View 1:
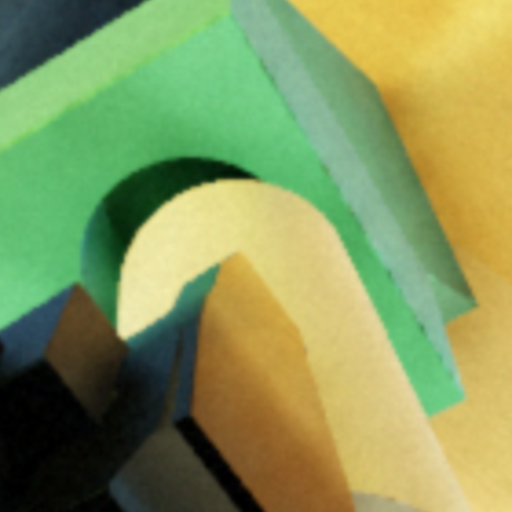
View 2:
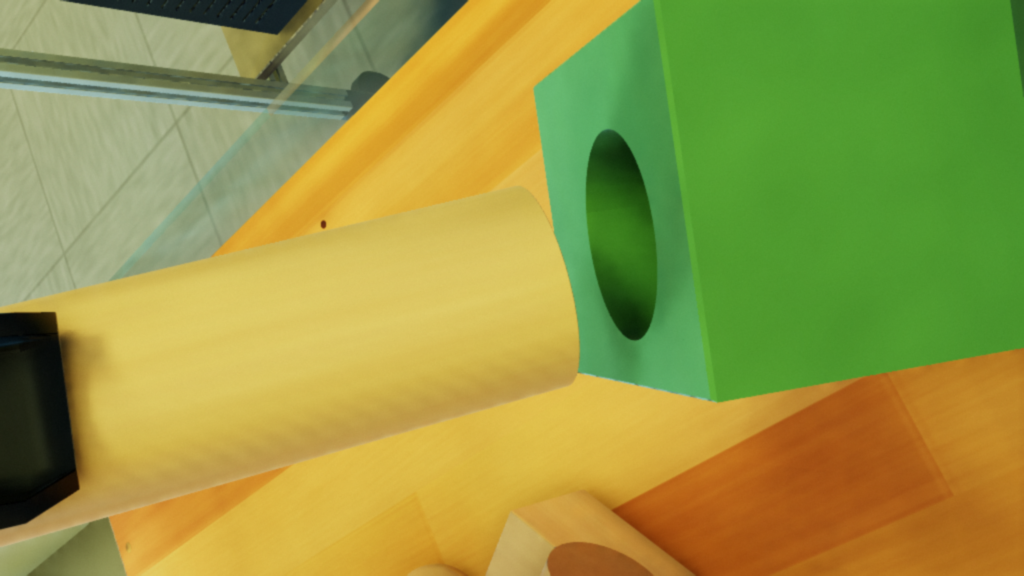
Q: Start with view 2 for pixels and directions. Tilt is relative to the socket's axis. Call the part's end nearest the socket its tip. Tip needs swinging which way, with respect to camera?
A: Toward the camera.
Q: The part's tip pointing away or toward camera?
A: away
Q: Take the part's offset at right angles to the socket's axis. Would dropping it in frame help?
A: No
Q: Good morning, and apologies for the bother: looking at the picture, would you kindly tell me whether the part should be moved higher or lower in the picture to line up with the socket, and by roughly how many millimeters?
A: Higher, by 5.5 mm
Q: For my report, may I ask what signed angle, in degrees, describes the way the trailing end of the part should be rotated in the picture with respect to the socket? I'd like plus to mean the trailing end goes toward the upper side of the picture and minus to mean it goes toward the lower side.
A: +5.7°
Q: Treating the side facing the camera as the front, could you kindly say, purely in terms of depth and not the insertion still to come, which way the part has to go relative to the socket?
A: Toward the front
